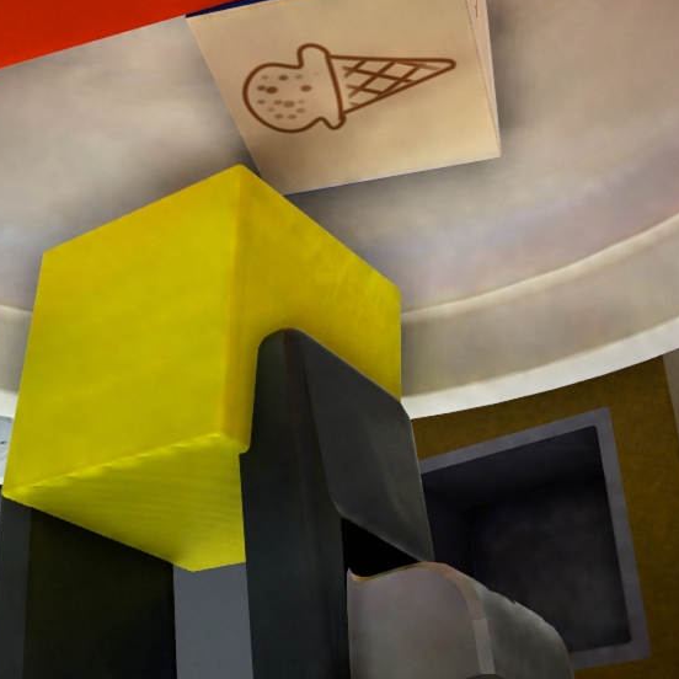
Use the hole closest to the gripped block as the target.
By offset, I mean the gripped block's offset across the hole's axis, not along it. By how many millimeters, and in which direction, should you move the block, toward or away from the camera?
2.2 mm toward the camera
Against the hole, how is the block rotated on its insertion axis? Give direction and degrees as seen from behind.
Clockwise 3°
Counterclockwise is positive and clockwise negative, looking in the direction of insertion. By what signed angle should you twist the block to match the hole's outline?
+3°
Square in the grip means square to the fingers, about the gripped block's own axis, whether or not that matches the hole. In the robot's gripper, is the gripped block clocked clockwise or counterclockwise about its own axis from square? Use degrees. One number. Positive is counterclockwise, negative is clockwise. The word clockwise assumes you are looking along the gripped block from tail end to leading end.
-11
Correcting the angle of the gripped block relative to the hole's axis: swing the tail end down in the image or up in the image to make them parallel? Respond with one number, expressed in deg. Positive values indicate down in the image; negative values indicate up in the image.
1
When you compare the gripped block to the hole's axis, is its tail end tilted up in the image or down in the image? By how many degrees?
1° up
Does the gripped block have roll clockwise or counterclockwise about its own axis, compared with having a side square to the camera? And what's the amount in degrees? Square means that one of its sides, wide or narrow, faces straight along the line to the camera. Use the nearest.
35° counterclockwise
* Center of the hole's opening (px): [510, 551]
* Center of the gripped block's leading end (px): [296, 432]
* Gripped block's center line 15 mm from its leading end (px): [214, 385]
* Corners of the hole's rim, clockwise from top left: [411, 476], [596, 424], [632, 642], [425, 677]
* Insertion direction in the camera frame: [0.63, 0.40, 0.67]
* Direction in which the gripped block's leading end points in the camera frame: [0.63, 0.41, 0.67]
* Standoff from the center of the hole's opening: 50.2 mm
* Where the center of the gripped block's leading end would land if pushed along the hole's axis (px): [499, 543]
